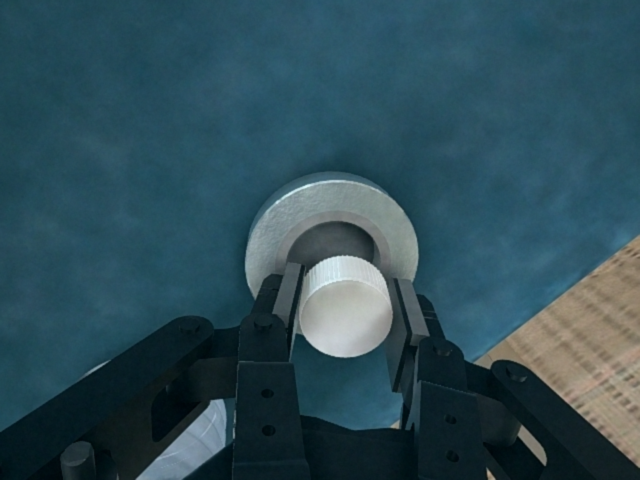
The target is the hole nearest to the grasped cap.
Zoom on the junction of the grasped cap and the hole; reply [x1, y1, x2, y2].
[240, 190, 450, 400]
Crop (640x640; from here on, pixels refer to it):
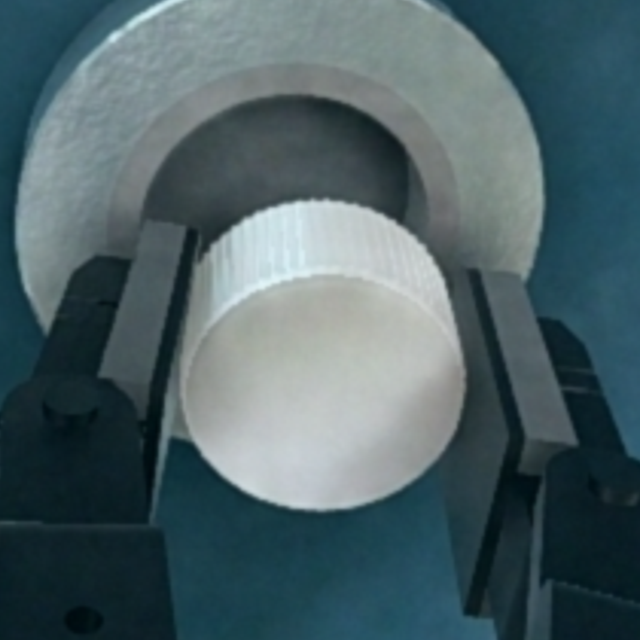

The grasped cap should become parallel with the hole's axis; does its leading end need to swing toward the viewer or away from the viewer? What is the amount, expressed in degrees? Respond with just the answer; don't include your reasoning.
Toward, 2°

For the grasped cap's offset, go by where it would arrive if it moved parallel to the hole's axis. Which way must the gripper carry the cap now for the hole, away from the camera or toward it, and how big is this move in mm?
Toward the camera, 9.7 mm.

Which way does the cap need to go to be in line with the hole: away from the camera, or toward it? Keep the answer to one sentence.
It needs to go toward the camera.

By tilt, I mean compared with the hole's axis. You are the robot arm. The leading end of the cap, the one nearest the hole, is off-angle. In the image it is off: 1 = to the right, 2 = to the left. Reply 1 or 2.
1

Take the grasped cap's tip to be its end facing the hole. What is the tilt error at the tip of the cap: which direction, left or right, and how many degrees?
Right, 6°
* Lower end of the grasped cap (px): (315, 319)
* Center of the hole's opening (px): (285, 231)
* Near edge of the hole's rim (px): (244, 101)
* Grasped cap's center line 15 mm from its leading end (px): (322, 386)
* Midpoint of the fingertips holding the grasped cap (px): (319, 339)
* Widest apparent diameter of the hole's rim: 291 px
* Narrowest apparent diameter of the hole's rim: 259 px
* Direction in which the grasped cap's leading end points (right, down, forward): [0.00, -0.38, 0.93]
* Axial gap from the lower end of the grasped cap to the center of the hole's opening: 6.0 mm
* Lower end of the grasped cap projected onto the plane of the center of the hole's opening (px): (307, 295)
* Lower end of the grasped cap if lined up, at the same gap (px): (292, 253)
